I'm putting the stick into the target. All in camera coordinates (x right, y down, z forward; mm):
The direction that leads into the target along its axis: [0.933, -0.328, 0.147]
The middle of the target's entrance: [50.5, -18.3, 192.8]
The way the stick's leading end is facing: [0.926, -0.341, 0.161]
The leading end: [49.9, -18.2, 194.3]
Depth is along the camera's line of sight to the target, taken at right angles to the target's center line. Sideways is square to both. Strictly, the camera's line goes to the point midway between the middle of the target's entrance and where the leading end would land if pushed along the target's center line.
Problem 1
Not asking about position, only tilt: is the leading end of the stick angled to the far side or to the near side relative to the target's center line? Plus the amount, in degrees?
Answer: Far side, 1°
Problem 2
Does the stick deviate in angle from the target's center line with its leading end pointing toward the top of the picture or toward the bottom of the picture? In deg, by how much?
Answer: Up, 1°
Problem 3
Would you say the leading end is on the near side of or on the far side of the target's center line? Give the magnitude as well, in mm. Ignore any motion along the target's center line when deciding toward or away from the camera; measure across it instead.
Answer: Far side, 1.6 mm
